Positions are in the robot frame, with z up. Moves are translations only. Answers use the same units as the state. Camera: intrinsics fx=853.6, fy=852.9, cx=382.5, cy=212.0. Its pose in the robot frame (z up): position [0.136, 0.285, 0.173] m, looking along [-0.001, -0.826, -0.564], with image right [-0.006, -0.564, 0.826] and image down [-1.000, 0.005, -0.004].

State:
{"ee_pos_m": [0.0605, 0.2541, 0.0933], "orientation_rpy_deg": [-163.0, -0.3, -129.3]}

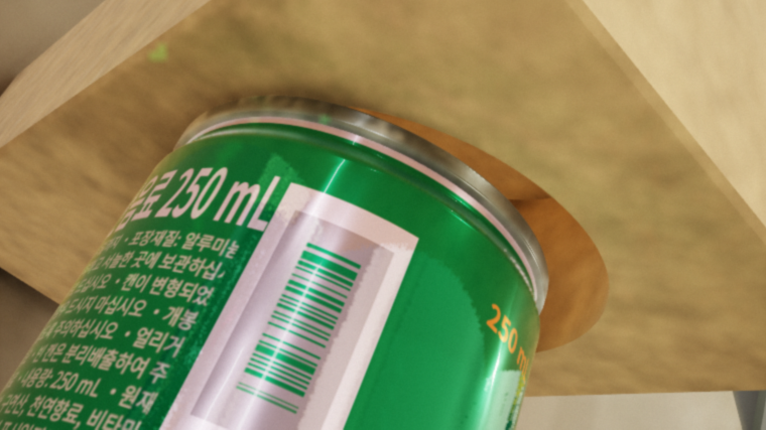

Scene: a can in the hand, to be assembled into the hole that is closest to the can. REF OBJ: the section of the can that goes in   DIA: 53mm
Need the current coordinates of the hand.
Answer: [0.0605, 0.2541, 0.0933]
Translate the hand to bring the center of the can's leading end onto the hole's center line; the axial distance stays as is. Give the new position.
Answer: [0.0579, 0.2507, 0.0968]
